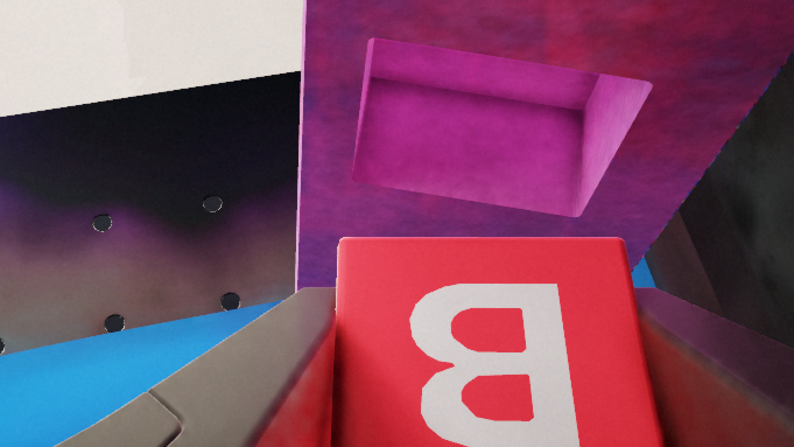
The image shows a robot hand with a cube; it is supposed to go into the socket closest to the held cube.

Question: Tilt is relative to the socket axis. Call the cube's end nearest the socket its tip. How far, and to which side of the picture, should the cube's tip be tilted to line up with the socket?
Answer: 8° to the right
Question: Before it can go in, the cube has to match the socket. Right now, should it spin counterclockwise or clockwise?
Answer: clockwise
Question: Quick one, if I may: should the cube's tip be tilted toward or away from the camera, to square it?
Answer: Toward
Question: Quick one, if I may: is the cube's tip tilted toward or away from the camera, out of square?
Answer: Away
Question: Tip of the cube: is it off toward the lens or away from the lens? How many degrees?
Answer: Away from the lens, 10°
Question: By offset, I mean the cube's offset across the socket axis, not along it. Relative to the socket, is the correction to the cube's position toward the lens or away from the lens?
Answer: Toward the lens
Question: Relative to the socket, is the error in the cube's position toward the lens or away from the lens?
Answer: Away from the lens
